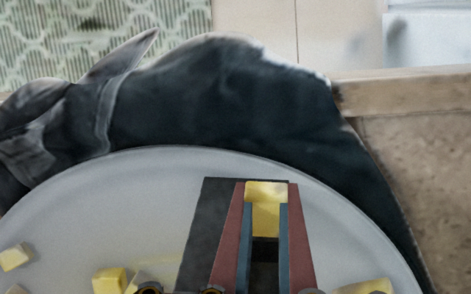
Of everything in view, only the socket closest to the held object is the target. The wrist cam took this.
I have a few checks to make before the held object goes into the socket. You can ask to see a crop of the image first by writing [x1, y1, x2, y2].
[180, 150, 310, 280]
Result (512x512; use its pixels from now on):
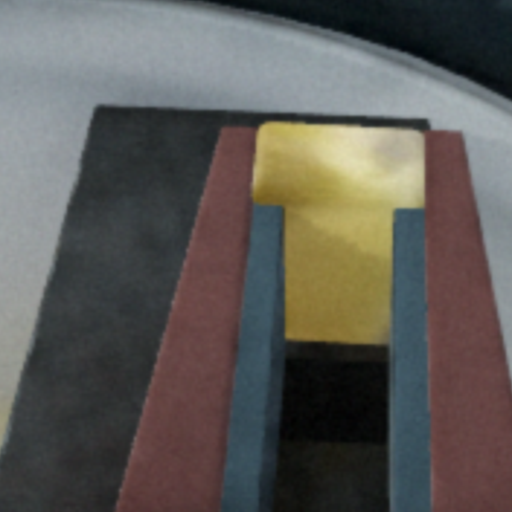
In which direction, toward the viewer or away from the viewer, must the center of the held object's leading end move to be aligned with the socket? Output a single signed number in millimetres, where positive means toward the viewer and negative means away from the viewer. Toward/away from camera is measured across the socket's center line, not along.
9.3
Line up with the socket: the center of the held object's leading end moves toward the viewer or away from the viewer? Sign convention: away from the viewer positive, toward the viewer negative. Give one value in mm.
-9.3
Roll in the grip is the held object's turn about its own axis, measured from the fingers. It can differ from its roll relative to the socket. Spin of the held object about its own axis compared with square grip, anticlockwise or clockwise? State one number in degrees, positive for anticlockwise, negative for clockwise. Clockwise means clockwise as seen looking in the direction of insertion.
0
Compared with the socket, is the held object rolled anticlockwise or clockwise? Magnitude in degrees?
3° clockwise
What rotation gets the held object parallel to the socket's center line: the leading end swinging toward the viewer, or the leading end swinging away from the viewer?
toward
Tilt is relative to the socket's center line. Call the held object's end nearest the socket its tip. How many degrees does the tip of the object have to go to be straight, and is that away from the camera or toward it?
14°, toward the camera
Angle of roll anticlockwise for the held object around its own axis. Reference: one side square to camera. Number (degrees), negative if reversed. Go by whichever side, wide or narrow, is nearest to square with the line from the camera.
0
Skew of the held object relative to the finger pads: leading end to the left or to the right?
left
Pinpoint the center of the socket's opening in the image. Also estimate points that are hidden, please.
(326, 398)
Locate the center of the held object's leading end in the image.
(333, 305)
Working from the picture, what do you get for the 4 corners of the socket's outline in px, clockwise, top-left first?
(223, 354), (426, 363), (439, 447), (219, 437)
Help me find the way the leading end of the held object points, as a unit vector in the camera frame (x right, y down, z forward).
[-0.01, 0.86, 0.51]
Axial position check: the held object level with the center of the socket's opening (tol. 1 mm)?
no
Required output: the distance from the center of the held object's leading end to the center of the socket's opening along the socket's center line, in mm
6.3
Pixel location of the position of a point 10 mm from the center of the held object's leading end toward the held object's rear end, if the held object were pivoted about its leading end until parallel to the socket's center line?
(337, 219)
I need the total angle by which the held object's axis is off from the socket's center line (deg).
14
